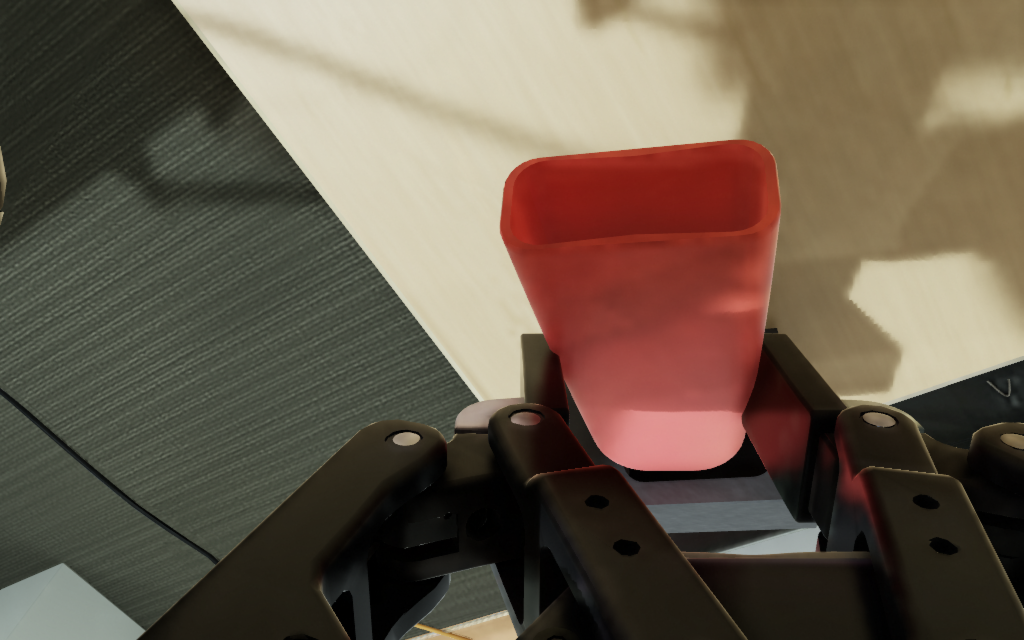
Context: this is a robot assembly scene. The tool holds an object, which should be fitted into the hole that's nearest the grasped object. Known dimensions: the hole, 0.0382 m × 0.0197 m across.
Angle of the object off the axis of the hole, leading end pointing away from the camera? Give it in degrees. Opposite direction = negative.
4
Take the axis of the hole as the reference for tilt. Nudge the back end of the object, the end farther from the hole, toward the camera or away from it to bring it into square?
Away from it
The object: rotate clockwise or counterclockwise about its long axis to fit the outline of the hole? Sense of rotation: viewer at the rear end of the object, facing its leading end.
counterclockwise
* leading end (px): [671, 445]
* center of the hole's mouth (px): [695, 444]
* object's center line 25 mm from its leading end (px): [665, 406]
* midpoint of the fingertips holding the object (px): [649, 375]
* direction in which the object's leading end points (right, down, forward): [0.22, 0.50, 0.84]
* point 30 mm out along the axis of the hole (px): [688, 389]
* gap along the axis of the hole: 1.2 mm
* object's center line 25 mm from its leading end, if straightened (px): [662, 400]
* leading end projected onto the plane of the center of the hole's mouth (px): [671, 447]
